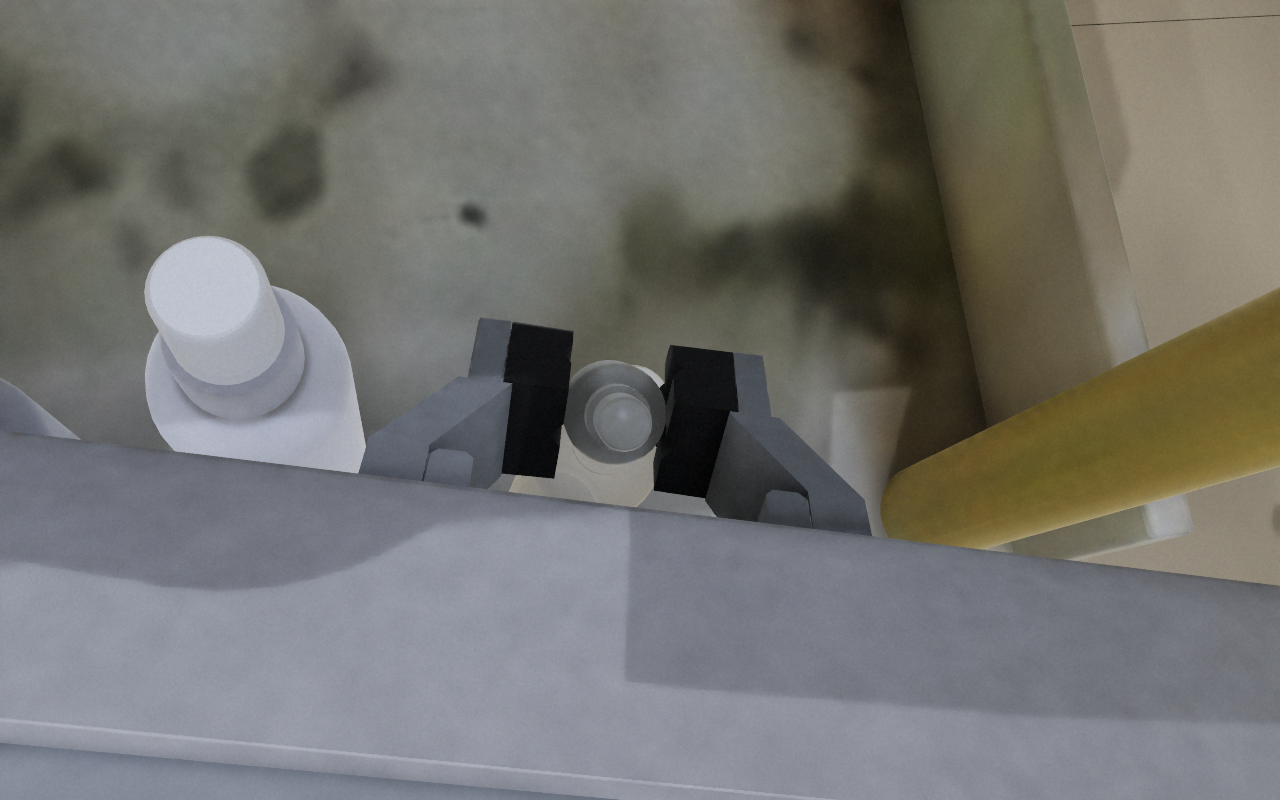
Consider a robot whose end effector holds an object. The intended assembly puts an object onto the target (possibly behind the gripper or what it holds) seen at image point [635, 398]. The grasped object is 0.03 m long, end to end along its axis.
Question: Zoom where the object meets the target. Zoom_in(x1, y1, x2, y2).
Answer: zoom_in(480, 280, 720, 520)
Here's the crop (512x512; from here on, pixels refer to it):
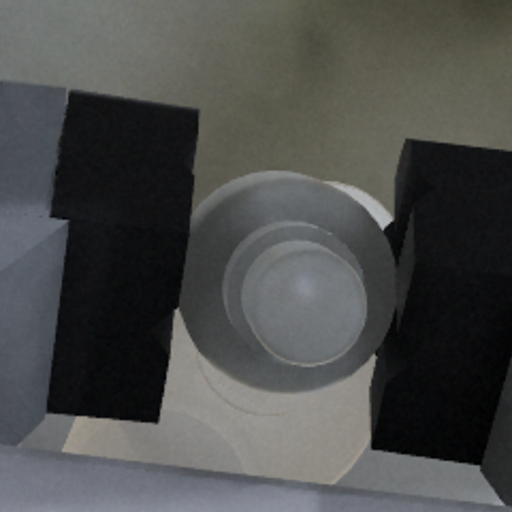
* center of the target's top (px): [332, 251]
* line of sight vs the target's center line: 18 degrees
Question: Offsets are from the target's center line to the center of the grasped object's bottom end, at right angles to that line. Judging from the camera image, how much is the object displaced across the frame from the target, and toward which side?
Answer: 5 mm toward the left
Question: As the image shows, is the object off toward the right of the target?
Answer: No
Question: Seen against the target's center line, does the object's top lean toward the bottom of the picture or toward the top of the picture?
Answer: down
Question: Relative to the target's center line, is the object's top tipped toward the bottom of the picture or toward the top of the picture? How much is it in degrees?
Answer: down, 19 degrees
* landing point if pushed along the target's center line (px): [270, 282]
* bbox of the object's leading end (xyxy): [172, 170, 378, 376]
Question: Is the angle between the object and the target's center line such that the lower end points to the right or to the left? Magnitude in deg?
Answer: right, 4 degrees
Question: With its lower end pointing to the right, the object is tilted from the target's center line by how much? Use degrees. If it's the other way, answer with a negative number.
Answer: +4
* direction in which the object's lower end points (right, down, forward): [-0.10, -0.07, 0.99]
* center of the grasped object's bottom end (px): [275, 273]
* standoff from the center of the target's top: 3 mm
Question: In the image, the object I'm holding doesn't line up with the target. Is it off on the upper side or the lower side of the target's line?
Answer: lower
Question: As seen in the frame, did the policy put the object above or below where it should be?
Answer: Below
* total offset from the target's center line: 6 mm
